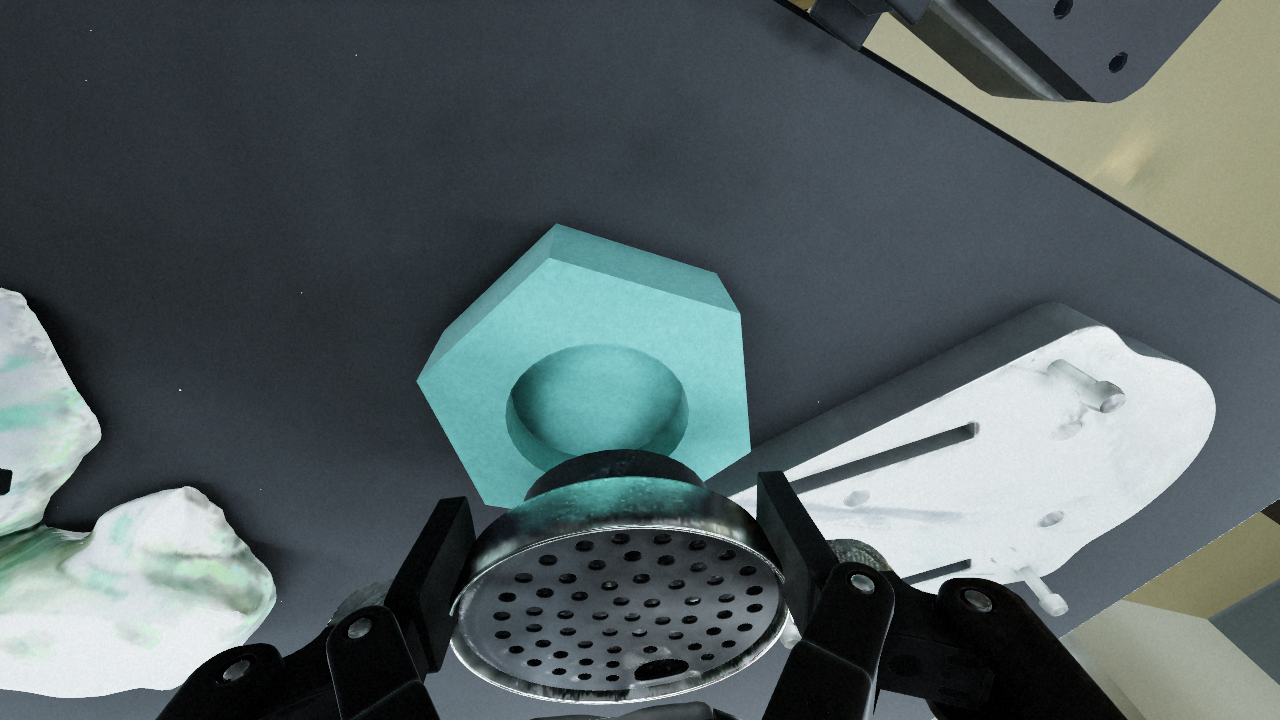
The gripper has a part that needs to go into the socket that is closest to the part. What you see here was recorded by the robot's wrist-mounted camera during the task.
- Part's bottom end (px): (617, 515)
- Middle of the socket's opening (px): (598, 420)
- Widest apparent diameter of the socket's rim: 184 px
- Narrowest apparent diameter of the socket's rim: 140 px
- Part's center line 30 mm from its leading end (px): (622, 606)
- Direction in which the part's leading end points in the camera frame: [-0.09, -0.56, 0.83]
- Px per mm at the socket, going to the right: 2.7
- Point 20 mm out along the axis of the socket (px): (599, 459)
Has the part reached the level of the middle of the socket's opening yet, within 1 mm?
No
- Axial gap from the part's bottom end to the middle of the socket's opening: 32 mm
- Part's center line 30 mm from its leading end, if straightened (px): (622, 604)
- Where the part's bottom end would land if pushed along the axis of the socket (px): (613, 448)
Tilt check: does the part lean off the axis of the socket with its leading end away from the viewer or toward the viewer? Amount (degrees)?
Toward, 1 degree
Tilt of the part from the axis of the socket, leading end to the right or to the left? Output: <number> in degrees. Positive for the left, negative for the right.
0
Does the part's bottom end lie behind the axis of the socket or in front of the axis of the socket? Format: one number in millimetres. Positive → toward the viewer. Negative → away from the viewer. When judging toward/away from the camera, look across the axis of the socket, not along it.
-14
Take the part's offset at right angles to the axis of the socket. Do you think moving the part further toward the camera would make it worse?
No
